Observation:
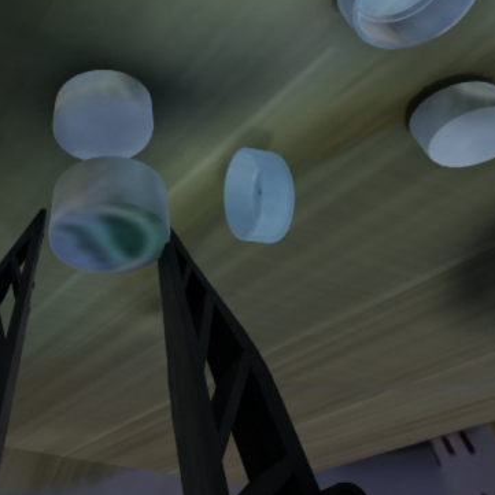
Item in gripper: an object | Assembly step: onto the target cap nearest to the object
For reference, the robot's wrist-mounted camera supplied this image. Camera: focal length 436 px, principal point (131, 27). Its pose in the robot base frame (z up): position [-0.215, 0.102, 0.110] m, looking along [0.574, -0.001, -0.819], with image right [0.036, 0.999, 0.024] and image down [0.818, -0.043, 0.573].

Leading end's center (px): (110, 194)
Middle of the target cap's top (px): (102, 132)
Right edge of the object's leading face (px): (166, 195)
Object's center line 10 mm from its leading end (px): (109, 225)
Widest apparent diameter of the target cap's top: 100 px
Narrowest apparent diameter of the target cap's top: 68 px
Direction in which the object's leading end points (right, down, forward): [-0.03, -0.51, 0.86]
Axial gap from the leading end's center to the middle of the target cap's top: 23 mm
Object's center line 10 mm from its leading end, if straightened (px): (109, 226)
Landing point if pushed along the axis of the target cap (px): (111, 132)
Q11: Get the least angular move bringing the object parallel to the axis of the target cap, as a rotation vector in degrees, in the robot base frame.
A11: [0, 4, 0]
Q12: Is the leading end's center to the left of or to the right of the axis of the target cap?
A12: Right
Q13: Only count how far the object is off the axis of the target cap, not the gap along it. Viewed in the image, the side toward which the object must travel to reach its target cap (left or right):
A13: Left
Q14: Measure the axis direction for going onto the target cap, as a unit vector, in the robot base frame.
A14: [0.00, 0.00, -1.00]
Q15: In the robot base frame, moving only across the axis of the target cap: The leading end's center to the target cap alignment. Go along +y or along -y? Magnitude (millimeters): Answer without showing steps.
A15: 3 mm -y
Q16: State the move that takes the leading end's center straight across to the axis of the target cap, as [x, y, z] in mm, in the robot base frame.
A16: [-0.4, -2.9, 0.0]
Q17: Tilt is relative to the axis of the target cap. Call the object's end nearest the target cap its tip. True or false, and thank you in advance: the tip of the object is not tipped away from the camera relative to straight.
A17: False
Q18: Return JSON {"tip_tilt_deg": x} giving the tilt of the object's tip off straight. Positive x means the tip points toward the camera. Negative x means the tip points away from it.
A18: {"tip_tilt_deg": -4.0}
